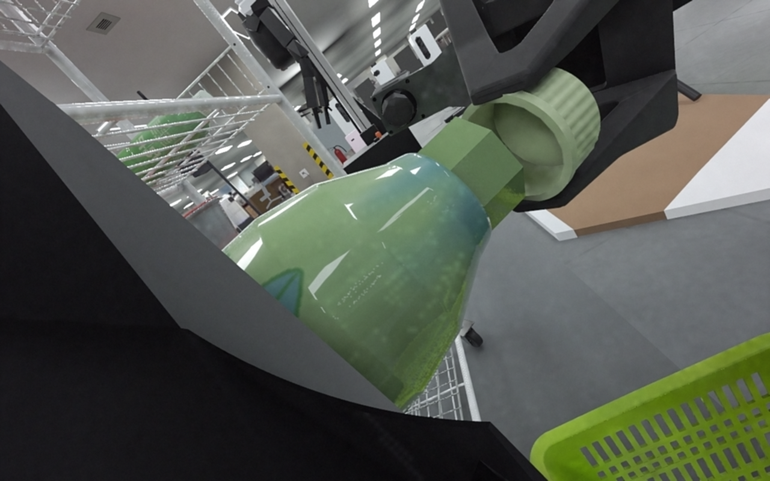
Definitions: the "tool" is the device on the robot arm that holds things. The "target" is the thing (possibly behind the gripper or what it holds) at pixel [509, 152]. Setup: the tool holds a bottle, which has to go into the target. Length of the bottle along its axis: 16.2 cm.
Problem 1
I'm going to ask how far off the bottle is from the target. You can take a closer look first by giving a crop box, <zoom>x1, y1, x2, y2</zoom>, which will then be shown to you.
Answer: <zoom>270, 0, 690, 420</zoom>
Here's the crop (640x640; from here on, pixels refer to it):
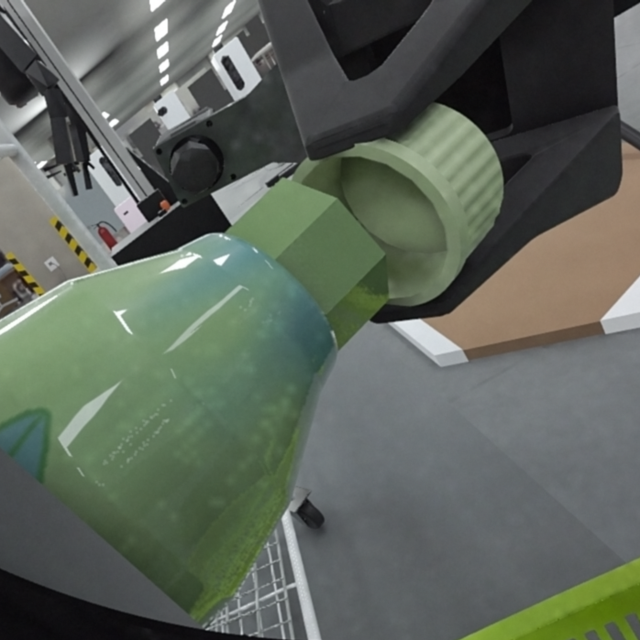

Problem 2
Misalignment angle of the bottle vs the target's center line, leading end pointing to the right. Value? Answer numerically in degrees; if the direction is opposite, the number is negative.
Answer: 1

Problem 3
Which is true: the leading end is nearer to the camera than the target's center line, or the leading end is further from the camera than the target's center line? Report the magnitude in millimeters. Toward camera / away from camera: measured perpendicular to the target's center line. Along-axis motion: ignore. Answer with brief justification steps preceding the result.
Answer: Leading end at [322, 246], target at [364, 232]
Gap along the axis ≈ 9.6 mm
Pushed straight in, it lands at [355, 212]
Its miss has a component of 8.8 px nearer to the camera
Scale that way ≈ 4.34 px/mm
Offset = 8.8 / 4.34 = 2.0 mm
So: Nearer, 2.0 mm

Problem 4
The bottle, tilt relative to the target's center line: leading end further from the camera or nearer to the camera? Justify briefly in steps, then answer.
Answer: If it were straight, the bottle would be seen about 52° from end-on
It's seen about 64° from end-on
Its tail end leans 64 - 52 = 12° further from the camera, so its leading end points nearer to the camera
So: Nearer

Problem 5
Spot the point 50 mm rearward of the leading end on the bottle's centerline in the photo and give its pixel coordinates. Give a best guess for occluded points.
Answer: [100, 467]

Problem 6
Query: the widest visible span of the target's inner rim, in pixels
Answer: 167 px

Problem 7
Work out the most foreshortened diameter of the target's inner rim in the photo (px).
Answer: 122 px

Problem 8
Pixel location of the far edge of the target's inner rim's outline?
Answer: [327, 269]

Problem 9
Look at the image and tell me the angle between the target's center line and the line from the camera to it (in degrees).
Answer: 48°

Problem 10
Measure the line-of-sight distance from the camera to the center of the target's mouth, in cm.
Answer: 9.6 cm

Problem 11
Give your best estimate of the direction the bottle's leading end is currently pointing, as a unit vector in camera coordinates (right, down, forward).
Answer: [0.71, -0.70, 0.11]

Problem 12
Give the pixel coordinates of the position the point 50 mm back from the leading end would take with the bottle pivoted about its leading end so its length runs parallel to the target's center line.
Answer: [101, 472]

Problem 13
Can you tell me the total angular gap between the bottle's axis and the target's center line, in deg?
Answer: 12°
